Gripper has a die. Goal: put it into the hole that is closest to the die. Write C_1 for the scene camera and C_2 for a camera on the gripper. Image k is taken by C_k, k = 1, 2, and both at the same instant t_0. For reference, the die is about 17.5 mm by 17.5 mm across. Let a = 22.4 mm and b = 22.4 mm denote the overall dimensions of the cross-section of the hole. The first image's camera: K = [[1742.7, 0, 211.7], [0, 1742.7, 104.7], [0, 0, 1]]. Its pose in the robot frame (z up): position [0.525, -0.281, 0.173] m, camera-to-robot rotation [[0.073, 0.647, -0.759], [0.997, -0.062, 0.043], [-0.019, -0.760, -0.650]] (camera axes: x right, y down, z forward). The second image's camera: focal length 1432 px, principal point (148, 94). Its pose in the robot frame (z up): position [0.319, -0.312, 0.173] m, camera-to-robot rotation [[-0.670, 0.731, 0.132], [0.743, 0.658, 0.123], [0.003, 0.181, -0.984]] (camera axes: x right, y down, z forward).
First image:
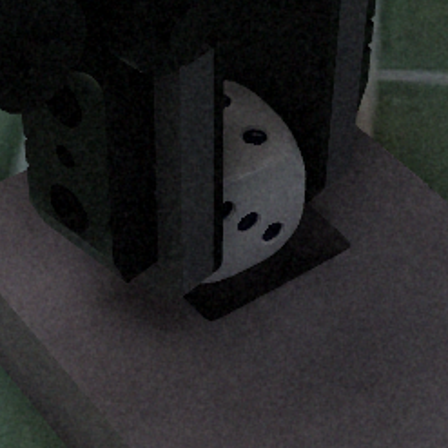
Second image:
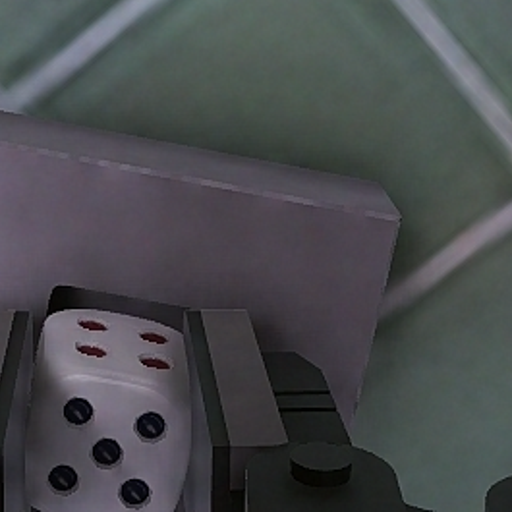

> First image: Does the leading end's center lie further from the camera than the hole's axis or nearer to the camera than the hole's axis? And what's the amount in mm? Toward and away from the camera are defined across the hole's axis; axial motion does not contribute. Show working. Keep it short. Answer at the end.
The first image: leading end at (206, 230), hole at (230, 232)
The second image: leading end at (107, 381), hole at (130, 391)
Let g be the gap along the axis, d the offset away from the first image's camera, and s the offset to the right in the first image
s ≈ -3.0 mm
In the first image it looks 0.3 mm out along the axis: 0.71 g + 0.7 d + 0.01 s = 0.3
In the second image it looks -1.1 mm out along the axis: 0.38 g - 0.67 d + 0.64 s = -1.1
Solving: g = 1.1 mm, d = -0.6 mm
=> 0.6 mm nearer
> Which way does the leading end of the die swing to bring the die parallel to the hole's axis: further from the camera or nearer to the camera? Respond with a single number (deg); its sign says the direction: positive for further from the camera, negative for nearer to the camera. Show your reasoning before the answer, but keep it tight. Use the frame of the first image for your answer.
Leading end at (206, 230)
10 mm back along its center line: (209, 173)
If it were straight, that would be at (205, 172)
The difference has a component of 1.1 px nearer to the camera
At about 5.54 px/mm, that's 1.1 / 5.54 = 0.2 mm
Its tail end leans asin(0.2 / 10) = 1° that way, so its leading end points further from the camera
=> -1
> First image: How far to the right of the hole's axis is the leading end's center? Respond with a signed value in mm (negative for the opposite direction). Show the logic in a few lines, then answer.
Leading end at (206, 230), hole at (230, 232)
Gap along the axis ≈ 1.2 mm
Pushed straight in, it lands at (207, 236)
Its miss has a component of 23.8 px to the left
Scale that way ≈ 7.88 px/mm
Offset = 23.8 / 7.88 = 3.0 mm
=> -3.0
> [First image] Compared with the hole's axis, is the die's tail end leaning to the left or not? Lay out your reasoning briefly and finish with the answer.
Leading end at (206, 230)
10 mm back along its center line: (209, 173)
If it were straight, that would be at (205, 172)
The difference has a component of 3.9 px to the right
At about 8.16 px/mm, that's 3.9 / 8.16 = 0.5 mm
Its tail end leans asin(0.5 / 10) = 3° that way, so its leading end points to the left
=> no
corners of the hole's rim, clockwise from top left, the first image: (109, 219), (250, 150), (355, 245), (209, 324)
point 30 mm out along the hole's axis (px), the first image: (227, 48)
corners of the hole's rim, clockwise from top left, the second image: (52, 282), (244, 318), (206, 497), (17, 463)
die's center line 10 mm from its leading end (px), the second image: (107, 420)
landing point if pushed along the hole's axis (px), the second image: (107, 377)
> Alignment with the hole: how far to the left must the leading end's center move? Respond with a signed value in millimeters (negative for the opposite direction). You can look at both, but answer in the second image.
-2.7
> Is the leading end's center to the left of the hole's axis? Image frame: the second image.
yes
